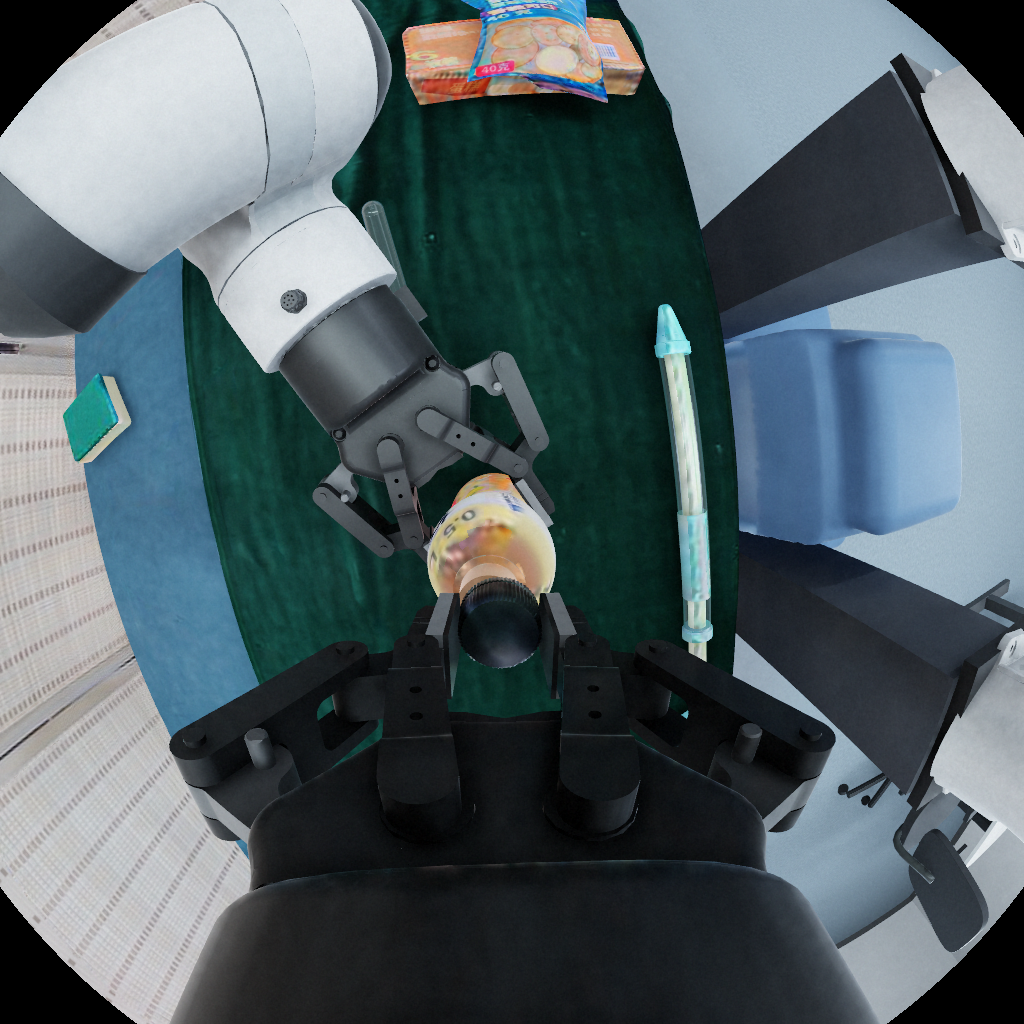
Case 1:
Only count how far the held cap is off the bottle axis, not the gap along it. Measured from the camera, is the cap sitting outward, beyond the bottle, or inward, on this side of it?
Outward
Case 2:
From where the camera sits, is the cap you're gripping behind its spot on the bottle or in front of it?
Behind
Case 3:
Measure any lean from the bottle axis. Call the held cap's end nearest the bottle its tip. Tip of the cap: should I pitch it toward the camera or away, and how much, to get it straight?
Away, 2°
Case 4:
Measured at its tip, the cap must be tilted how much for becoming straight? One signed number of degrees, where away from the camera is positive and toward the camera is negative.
+2°
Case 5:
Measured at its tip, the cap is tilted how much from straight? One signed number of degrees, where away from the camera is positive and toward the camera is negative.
-2°
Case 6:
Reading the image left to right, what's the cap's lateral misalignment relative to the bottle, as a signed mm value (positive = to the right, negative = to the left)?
+3.8 mm
